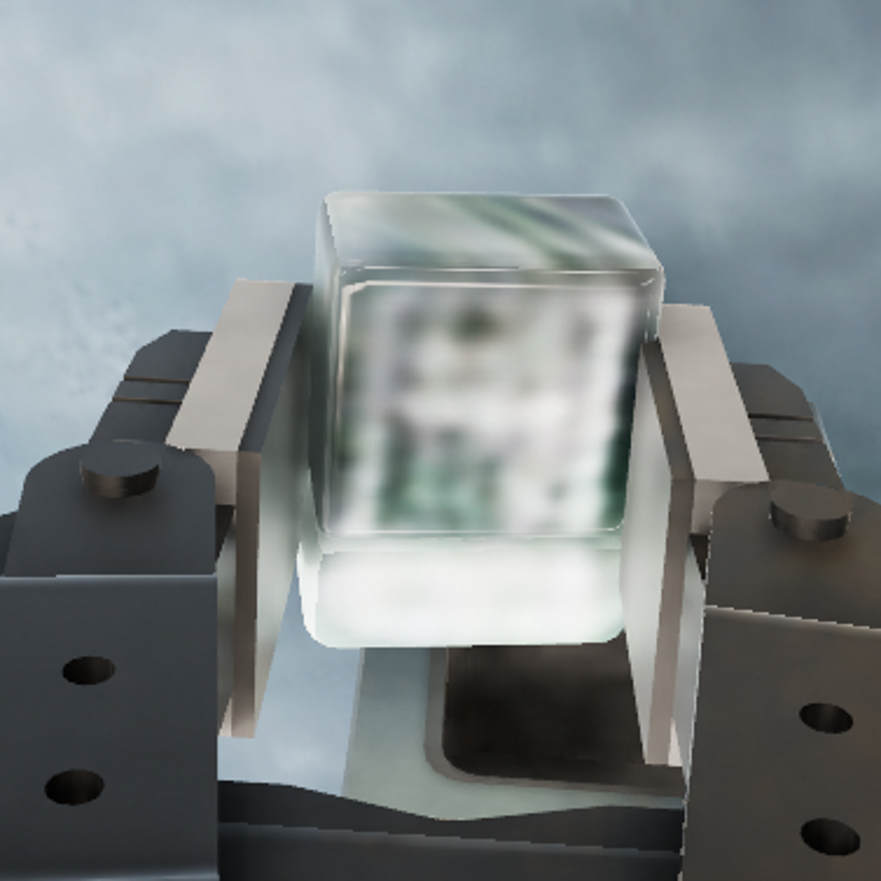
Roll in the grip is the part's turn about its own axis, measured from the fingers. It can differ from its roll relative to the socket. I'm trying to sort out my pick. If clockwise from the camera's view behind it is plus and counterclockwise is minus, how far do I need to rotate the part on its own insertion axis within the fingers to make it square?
10°
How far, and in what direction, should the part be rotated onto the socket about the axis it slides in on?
10 degrees clockwise
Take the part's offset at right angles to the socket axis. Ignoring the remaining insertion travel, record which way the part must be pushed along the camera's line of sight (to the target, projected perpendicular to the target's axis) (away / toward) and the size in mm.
Away, 2.9 mm
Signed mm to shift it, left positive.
-15.5 mm
